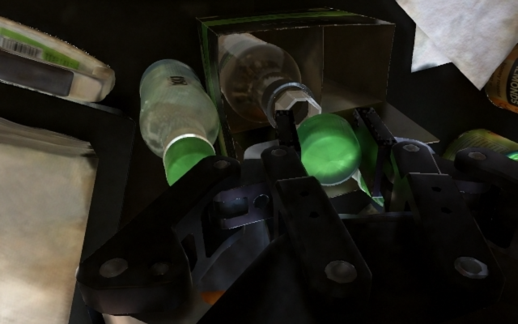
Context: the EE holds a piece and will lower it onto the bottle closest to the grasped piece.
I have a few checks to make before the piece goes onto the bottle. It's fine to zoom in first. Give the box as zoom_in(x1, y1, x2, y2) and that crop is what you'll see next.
zoom_in(260, 60, 380, 180)
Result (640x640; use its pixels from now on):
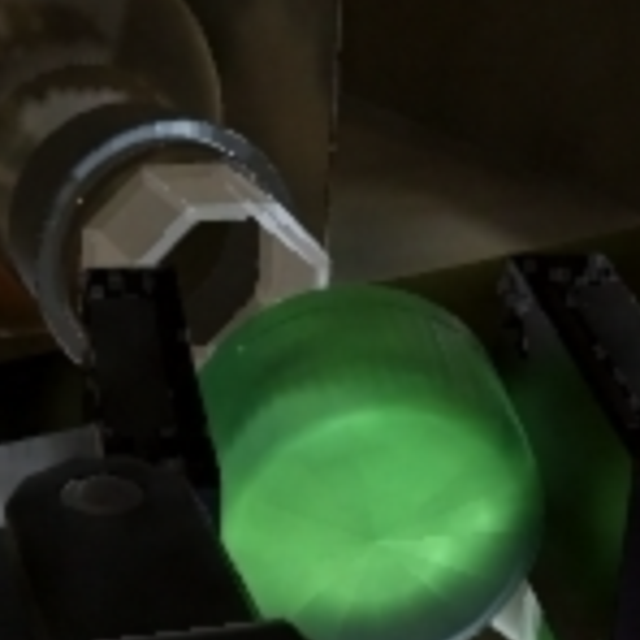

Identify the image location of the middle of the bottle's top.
[227, 309]

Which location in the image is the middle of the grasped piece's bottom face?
[340, 429]

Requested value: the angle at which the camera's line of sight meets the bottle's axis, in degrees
28

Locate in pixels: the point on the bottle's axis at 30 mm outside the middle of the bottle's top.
[367, 431]

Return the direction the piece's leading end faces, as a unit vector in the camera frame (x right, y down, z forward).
[-0.02, -0.53, 0.85]

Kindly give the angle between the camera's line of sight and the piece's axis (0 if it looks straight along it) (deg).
31

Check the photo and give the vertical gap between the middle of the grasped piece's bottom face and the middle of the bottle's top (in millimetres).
24

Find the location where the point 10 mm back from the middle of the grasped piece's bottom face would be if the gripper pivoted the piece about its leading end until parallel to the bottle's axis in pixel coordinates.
[393, 477]

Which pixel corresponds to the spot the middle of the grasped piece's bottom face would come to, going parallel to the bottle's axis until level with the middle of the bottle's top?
[233, 333]

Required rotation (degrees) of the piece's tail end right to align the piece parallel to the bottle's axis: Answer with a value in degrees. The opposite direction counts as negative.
+14

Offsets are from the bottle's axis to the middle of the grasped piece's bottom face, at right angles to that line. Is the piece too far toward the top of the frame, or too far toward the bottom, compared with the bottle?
Too far toward the bottom

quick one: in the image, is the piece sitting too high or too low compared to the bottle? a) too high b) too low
b

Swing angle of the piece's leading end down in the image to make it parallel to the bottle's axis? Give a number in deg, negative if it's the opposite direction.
+7

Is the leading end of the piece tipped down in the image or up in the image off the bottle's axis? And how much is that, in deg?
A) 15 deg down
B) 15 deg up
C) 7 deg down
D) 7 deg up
D
